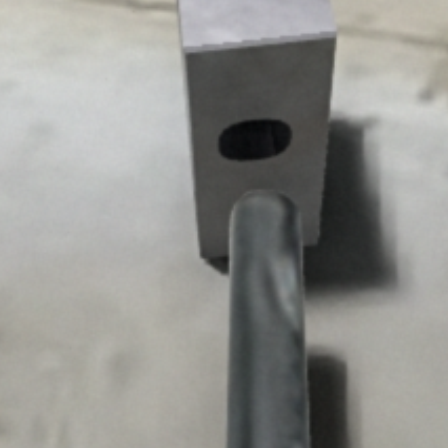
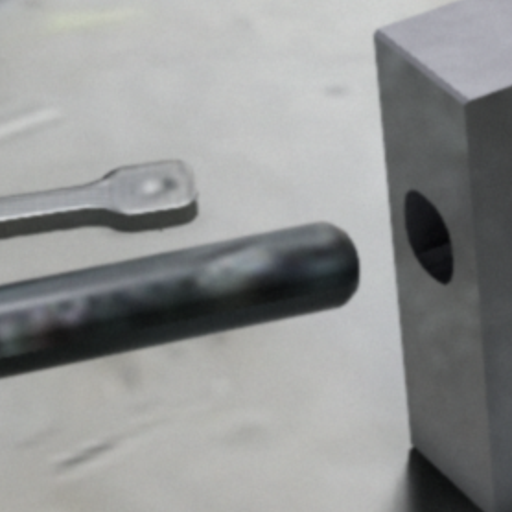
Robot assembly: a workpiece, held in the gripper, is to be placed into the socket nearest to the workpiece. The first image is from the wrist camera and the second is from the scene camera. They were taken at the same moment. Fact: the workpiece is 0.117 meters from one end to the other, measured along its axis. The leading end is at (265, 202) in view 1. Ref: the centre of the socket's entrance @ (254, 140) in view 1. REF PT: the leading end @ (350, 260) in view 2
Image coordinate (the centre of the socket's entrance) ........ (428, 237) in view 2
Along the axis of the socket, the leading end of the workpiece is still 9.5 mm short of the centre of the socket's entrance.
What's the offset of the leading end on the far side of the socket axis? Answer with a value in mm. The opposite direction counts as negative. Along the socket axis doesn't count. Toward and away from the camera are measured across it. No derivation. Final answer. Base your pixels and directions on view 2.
-0.5
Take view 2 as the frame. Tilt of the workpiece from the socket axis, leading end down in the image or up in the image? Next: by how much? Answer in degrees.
Down, 9°
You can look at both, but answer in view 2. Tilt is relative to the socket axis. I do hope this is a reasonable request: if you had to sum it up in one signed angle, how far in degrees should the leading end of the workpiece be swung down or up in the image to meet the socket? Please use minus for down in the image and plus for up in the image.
+9°
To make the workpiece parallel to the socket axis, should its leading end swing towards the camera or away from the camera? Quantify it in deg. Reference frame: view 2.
Away, 4°
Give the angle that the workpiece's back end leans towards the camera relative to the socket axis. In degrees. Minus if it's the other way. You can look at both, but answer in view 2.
-4
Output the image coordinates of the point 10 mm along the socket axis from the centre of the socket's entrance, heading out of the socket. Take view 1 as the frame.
(265, 209)
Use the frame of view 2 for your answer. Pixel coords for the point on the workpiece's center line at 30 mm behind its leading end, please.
(77, 315)
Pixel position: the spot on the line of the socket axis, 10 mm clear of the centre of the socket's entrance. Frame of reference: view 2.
(347, 267)
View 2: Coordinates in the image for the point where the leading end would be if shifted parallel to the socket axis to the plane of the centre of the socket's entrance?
(428, 230)
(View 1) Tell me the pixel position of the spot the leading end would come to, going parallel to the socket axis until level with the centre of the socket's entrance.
(255, 137)
